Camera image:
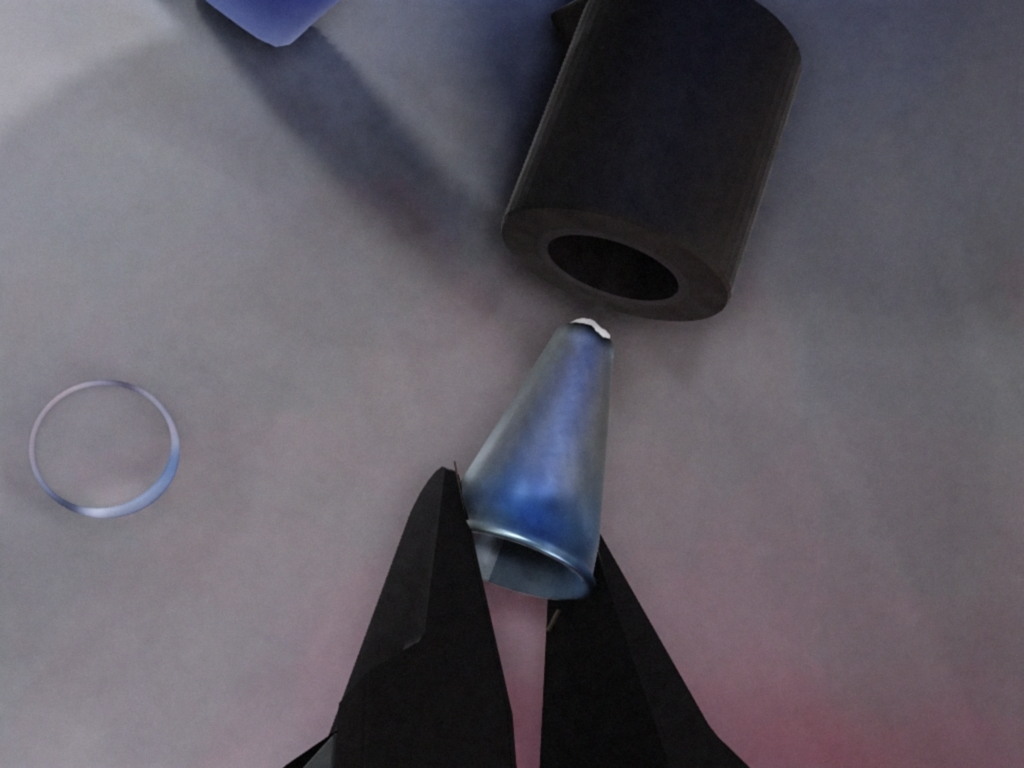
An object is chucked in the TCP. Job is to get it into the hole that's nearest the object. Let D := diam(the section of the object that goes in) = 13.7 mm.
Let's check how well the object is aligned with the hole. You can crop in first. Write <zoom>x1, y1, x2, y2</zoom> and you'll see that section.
<zoom>330, 130, 940, 740</zoom>
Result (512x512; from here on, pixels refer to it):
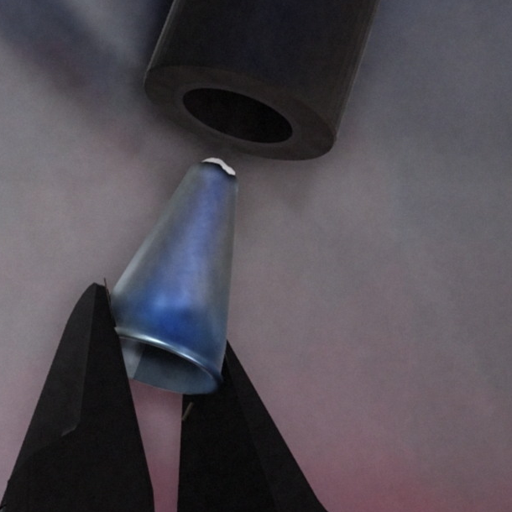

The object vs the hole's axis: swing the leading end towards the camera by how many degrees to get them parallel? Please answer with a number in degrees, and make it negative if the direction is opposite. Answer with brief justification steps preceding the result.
If it were straight, the object would be seen about 72° from end-on
It's seen about 59° from end-on
Its back end leans 72 - 59 = 13° closer to the camera, so its leading end points farther from the camera
So: 13

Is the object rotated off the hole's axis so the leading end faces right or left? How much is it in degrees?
left, 1 degree

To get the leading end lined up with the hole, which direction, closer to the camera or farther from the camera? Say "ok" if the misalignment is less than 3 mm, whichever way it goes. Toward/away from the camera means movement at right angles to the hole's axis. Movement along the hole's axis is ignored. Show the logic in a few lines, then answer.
Leading end at (218, 165), hole at (236, 116)
Gap along the axis ≈ 10.0 mm
Pushed straight in, it lands at (240, 102)
Its miss has a component of 14.9 px closer to the camera
Scale that way ≈ 2.59 px/mm
Offset = 14.9 / 2.59 = 5.8 mm
So: farther
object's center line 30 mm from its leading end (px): (152, 361)
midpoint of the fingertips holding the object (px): (142, 308)
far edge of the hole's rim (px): (230, 135)
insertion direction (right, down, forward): [0.34, -0.91, 0.23]
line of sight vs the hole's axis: 68 degrees
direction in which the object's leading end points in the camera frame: [0.31, -0.84, 0.44]
